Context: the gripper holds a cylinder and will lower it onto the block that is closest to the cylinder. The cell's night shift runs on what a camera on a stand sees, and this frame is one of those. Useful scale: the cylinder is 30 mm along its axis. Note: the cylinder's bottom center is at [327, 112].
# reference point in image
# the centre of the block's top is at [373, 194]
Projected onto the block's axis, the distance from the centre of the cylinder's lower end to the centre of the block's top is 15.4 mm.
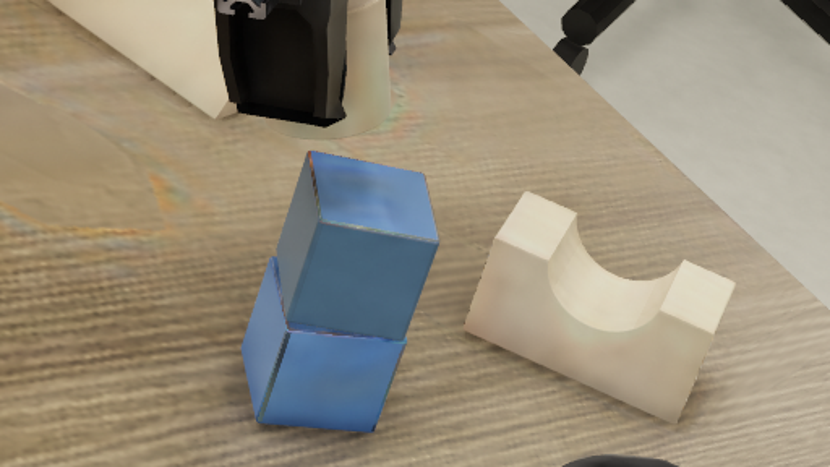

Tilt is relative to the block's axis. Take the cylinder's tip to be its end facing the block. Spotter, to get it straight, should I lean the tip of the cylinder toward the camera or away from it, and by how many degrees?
Away from the camera, 2°
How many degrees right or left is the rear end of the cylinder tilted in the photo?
20° left.
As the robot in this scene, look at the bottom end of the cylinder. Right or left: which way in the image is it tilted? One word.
right
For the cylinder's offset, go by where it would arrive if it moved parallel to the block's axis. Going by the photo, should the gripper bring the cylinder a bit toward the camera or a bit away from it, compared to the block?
A bit toward the camera, 2 mm.
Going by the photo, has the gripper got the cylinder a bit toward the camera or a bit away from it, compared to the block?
A bit away from the camera, 2 mm.
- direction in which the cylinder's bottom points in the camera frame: [0.05, 0.88, 0.48]
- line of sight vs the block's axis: 59°
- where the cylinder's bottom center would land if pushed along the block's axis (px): [309, 167]
